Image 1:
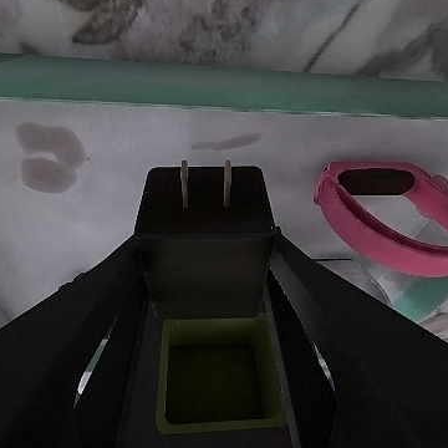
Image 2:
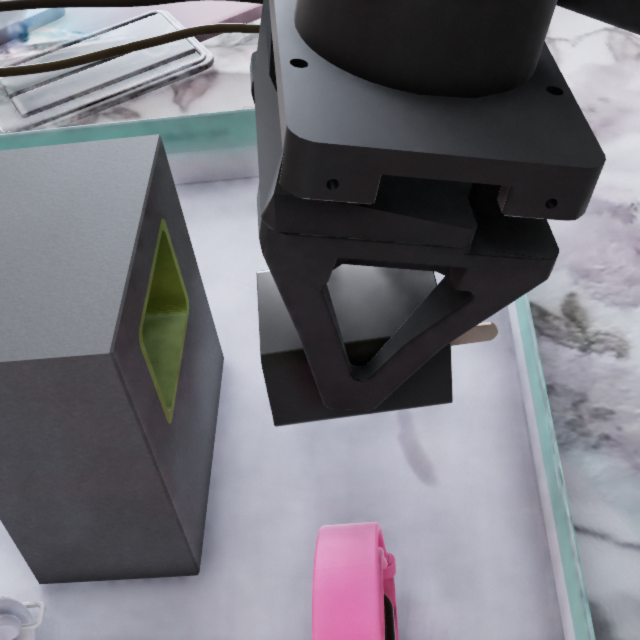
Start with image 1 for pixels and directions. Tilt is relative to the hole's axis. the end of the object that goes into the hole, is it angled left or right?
right
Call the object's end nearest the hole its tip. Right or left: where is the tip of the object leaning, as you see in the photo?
right
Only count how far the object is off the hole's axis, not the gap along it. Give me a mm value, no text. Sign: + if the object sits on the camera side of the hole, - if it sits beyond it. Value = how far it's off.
-18
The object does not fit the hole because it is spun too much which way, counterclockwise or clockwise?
clockwise
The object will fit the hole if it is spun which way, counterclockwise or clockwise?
counterclockwise
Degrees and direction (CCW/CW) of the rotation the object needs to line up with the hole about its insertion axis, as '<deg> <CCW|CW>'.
2 CCW
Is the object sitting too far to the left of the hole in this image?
Yes
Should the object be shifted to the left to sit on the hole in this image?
No
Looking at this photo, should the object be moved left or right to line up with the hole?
It should be moved right.
